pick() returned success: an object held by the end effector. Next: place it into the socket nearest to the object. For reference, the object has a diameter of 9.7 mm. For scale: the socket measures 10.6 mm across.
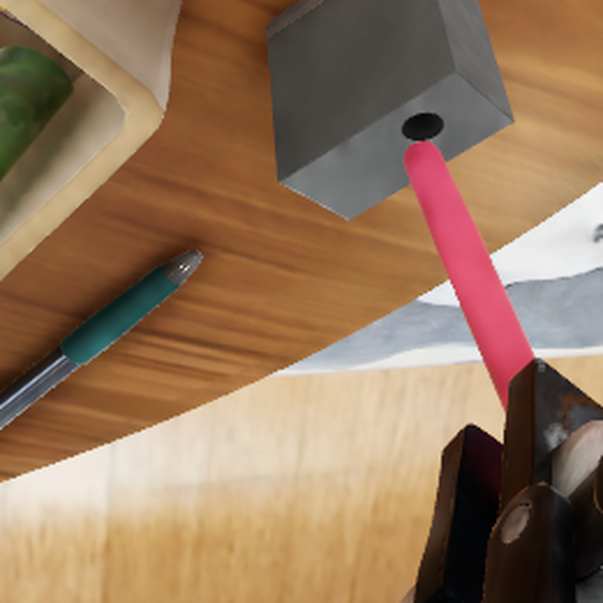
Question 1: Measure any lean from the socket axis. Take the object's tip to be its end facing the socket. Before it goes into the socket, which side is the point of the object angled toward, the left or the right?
It's angled toward the left.
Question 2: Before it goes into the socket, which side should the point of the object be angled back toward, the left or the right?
It should be angled back toward the right.
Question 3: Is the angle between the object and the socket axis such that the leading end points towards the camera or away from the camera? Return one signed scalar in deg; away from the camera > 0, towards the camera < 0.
+6.6
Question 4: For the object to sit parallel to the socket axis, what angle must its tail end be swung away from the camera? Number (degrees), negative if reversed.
+6.6
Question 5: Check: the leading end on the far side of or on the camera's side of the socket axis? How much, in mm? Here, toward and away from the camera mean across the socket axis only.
2.4 mm to the camera's side
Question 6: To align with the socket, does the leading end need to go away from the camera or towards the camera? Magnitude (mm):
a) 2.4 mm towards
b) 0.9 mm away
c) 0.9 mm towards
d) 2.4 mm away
d
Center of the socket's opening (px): [422, 127]
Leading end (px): [418, 151]
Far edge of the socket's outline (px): [425, 140]
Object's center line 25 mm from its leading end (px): [451, 225]
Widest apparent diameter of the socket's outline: 43 px
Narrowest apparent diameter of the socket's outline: 27 px
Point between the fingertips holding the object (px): [527, 433]
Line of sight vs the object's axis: 45.0°
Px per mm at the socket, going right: 4.1
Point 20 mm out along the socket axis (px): [436, 191]
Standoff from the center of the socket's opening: 9.1 mm
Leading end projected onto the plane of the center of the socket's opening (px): [413, 122]
